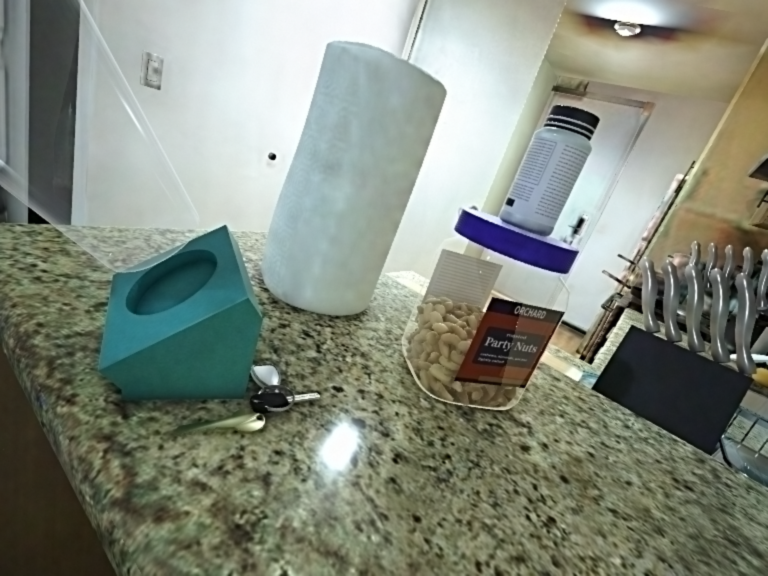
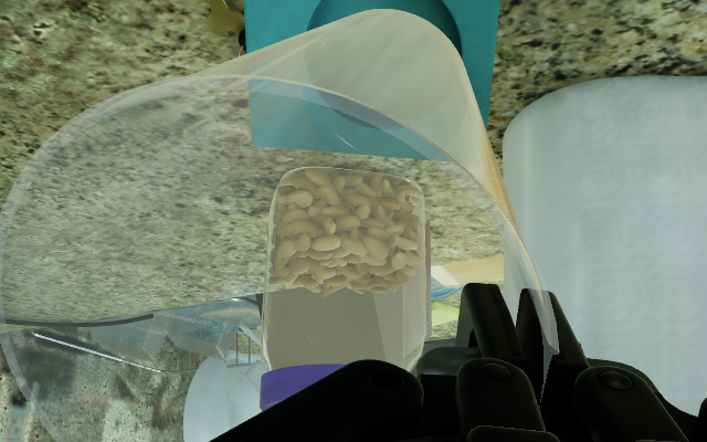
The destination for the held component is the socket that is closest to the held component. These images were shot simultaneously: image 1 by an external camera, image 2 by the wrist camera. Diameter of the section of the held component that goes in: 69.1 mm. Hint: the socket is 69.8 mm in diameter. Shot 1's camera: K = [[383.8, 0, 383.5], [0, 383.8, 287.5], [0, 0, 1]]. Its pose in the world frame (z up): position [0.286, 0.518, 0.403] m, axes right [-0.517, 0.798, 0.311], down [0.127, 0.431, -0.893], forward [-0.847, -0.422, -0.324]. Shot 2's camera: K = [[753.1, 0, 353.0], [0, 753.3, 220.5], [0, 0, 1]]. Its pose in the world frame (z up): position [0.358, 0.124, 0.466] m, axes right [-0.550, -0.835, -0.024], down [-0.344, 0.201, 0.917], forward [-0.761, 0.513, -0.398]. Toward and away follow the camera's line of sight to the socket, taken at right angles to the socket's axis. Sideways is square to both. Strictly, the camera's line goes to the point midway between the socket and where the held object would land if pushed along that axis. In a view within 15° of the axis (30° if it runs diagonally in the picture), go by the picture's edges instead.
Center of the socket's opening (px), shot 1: (172, 279)
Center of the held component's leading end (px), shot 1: (157, 243)
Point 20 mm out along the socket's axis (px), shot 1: (155, 259)
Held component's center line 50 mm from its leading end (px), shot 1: (105, 181)
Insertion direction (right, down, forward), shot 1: [0.23, 0.70, 0.67]
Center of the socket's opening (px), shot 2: (381, 54)
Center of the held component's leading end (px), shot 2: (386, 89)
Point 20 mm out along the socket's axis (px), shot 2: (374, 67)
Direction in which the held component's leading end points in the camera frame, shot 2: [0.17, -0.44, 0.88]
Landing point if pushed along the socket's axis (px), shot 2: (395, 70)
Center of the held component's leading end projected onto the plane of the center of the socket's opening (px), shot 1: (180, 271)
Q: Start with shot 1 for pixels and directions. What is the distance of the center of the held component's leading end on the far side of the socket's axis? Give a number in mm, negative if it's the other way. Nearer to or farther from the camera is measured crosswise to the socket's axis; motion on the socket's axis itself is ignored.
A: 4.1
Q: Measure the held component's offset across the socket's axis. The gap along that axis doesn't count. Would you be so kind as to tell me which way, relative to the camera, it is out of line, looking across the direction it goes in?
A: Away from the camera
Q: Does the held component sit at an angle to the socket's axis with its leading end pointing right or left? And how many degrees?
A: Right, 1°
